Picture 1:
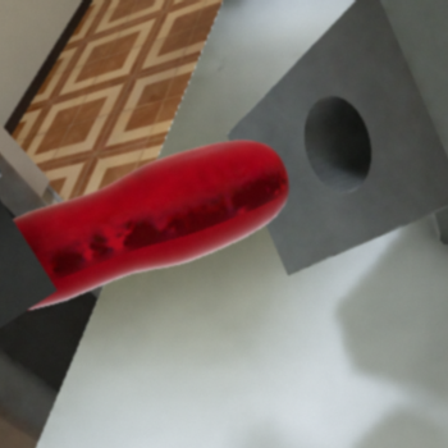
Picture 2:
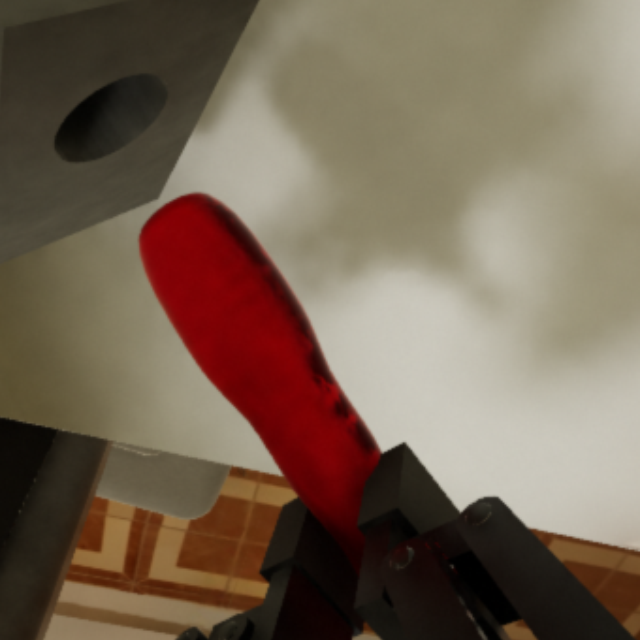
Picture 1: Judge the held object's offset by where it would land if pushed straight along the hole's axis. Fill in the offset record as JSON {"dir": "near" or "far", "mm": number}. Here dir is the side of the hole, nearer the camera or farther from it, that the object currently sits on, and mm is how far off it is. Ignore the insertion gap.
{"dir": "far", "mm": 2.2}
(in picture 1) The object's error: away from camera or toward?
Away from the camera.
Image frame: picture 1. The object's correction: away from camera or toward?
Toward the camera.
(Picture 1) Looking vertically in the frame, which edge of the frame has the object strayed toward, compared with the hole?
The bottom edge
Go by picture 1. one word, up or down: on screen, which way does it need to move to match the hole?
up
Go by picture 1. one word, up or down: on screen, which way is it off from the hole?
down
